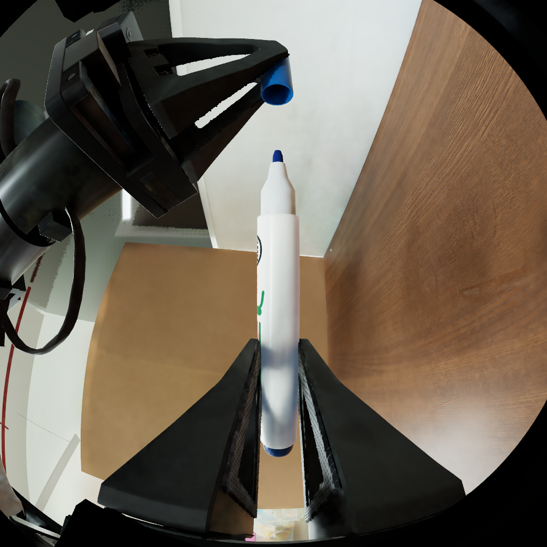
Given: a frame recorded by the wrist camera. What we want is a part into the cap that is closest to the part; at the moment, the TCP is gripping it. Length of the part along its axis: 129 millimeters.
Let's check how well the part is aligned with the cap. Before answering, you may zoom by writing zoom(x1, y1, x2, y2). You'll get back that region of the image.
zoom(210, 40, 400, 230)
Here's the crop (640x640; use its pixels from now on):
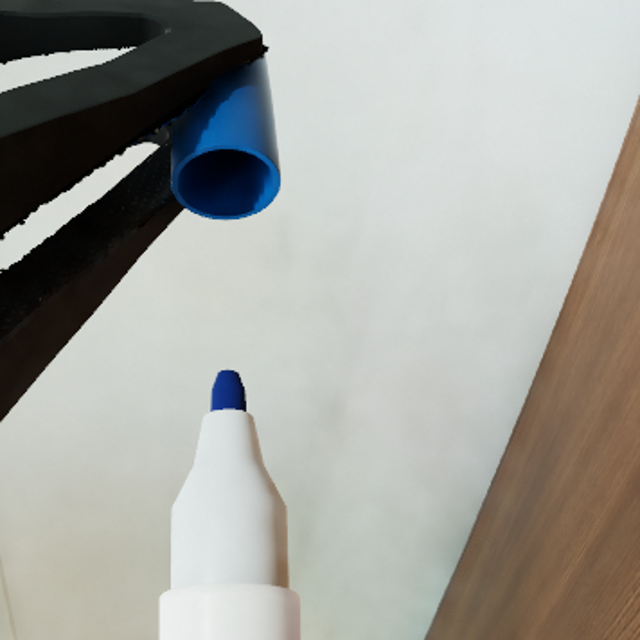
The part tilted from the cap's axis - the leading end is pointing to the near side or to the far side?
Near side
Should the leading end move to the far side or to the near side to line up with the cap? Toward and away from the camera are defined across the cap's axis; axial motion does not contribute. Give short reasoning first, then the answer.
Leading end at [228, 369], cap at [226, 183]
Gap along the axis ≈ 35.8 mm
Pushed straight in, it lands at [223, 175]
Its miss has a component of 8.3 px to the near side
Scale that way ≈ 5.04 px/mm
Offset = 8.3 / 5.04 = 1.6 mm
Answer: Far side
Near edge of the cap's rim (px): [225, 148]
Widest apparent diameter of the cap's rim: 97 px
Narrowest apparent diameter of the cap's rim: 67 px
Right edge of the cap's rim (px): [274, 183]
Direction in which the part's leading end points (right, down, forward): [0.00, -1.00, -0.05]
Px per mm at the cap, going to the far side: 5.0
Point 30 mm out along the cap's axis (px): [230, 340]
